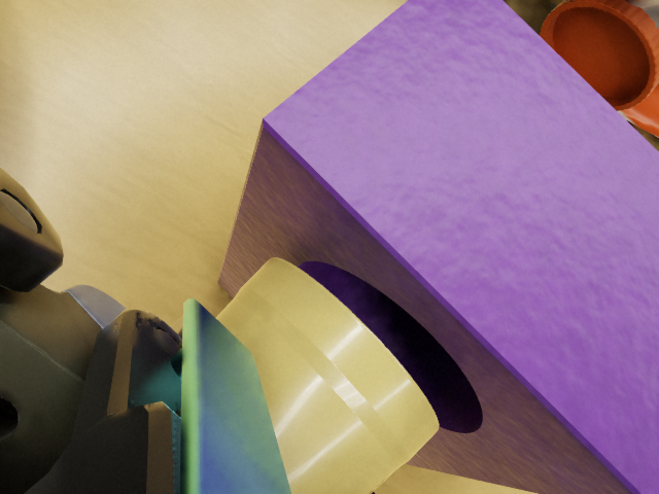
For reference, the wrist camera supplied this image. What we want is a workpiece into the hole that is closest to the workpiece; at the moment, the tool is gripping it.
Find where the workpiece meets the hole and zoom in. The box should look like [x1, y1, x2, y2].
[160, 104, 550, 494]
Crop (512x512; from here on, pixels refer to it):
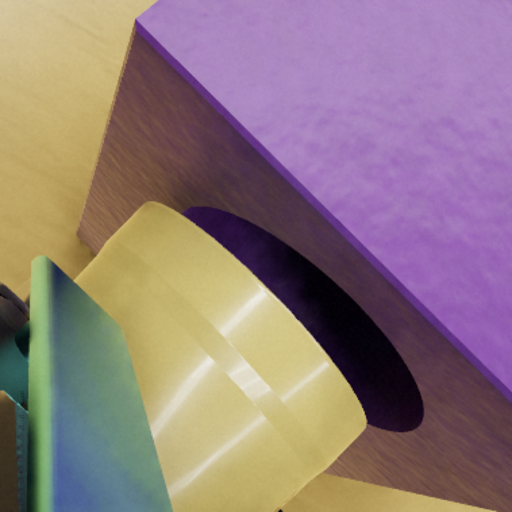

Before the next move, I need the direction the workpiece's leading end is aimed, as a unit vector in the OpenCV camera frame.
[0.71, -0.66, 0.25]

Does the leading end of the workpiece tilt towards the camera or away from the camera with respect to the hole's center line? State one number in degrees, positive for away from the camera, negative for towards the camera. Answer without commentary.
-6

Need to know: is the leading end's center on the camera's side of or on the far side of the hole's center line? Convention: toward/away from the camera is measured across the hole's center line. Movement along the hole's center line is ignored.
Camera's side

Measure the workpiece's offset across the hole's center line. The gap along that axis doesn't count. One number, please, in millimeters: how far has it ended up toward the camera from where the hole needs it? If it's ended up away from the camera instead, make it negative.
+6.3 mm

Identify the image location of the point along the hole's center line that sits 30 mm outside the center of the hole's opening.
[157, 474]

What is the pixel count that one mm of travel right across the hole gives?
6.5

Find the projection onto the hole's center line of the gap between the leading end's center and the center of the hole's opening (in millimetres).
5.3

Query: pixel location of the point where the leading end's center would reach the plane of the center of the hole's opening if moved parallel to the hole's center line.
[272, 289]

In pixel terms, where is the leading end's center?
[249, 315]

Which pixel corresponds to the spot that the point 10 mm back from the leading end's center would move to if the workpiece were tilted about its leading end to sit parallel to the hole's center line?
[204, 365]

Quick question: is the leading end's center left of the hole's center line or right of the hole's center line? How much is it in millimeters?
5.3 mm left

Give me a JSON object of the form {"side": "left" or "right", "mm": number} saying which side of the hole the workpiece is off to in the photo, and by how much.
{"side": "left", "mm": 5.3}

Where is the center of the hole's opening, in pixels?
[290, 322]

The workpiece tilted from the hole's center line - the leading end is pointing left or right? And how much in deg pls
3° right

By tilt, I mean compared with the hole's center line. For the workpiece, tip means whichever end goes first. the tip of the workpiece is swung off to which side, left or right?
right
